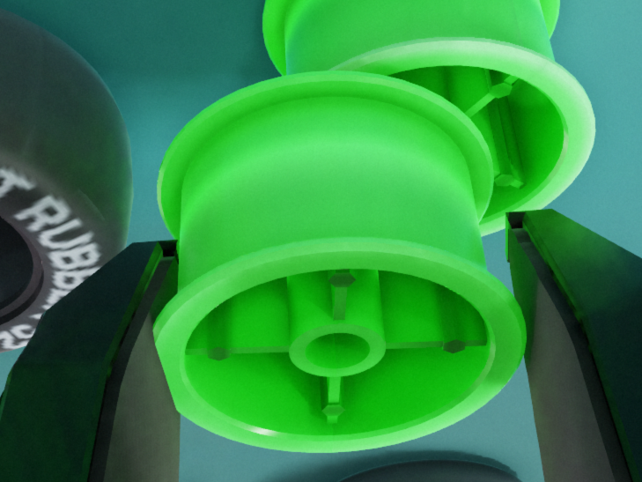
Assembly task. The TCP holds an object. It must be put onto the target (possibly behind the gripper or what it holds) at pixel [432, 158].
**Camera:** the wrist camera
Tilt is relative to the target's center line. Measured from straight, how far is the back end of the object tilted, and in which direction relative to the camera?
4.0°, toward the camera
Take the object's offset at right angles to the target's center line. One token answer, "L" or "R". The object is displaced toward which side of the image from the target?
L
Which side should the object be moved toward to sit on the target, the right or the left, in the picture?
right
